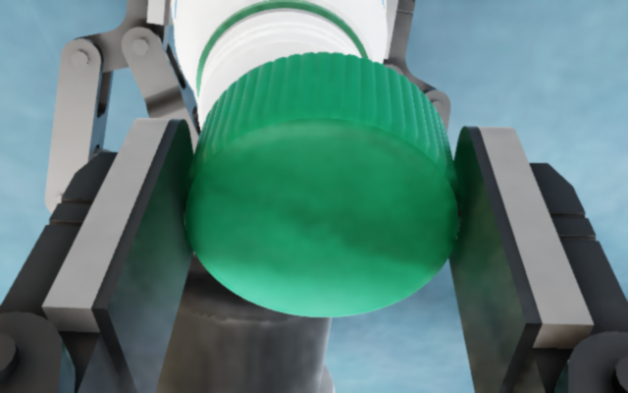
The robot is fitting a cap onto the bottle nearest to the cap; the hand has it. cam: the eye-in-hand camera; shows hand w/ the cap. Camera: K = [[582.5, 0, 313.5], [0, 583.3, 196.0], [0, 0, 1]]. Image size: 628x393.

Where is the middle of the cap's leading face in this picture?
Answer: (323, 165)
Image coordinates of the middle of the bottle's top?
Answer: (287, 122)
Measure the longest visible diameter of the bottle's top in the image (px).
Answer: 175 px
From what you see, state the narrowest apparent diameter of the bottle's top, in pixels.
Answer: 153 px
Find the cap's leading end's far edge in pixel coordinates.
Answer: (330, 251)
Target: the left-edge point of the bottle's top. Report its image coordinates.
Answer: (200, 131)
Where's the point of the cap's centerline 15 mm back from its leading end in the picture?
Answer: (321, 226)
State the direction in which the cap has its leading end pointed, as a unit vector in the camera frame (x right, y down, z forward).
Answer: [0.03, -0.65, 0.76]
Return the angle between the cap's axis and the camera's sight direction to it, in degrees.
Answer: 37°
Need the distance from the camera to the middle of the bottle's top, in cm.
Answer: 11.6 cm
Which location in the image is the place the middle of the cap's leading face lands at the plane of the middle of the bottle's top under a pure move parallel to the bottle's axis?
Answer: (315, 109)
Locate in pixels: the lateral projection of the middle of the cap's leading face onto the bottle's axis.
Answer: (291, 178)
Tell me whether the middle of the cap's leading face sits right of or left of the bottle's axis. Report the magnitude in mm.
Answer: Right, 5.7 mm
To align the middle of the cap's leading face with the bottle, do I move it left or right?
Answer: Left
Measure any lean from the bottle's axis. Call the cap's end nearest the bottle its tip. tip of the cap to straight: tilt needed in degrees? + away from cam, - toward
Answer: +3°
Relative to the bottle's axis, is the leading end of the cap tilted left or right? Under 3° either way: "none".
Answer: Right
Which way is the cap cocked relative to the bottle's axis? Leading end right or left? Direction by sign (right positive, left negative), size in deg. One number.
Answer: +6
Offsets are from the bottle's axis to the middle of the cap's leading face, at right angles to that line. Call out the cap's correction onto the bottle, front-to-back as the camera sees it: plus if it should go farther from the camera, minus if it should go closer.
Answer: +2.1 mm
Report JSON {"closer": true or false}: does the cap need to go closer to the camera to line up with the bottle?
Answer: {"closer": false}
